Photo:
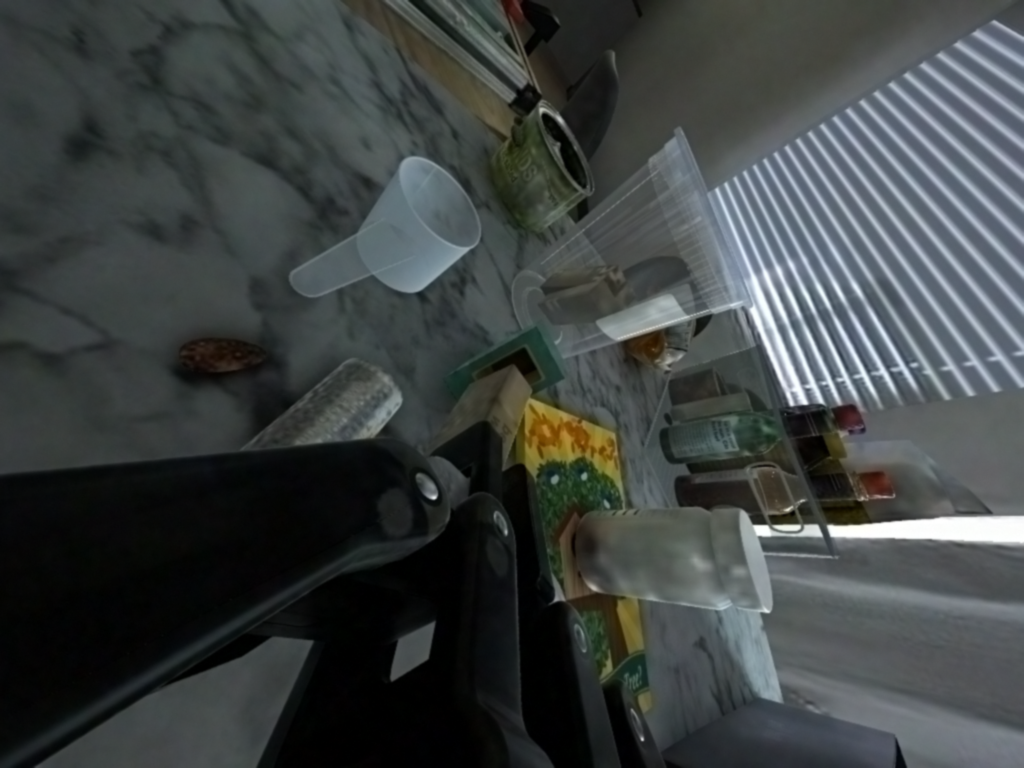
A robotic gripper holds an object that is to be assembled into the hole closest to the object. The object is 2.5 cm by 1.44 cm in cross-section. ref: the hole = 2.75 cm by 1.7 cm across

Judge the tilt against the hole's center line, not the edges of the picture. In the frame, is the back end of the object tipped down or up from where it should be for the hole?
down

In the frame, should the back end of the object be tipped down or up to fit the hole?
up

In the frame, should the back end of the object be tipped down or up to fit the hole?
up

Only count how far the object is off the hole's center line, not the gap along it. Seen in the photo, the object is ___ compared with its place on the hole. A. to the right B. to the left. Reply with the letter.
B

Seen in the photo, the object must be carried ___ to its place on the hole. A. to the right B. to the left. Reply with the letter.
A

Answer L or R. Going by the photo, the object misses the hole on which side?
L

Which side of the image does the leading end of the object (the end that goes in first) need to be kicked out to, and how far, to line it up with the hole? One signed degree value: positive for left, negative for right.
7.9°

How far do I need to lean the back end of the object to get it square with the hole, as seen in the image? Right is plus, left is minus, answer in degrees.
7.9°

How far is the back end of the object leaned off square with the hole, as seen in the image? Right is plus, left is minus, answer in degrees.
-7.9°

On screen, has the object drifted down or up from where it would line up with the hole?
Down

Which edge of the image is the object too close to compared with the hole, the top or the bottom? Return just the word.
bottom
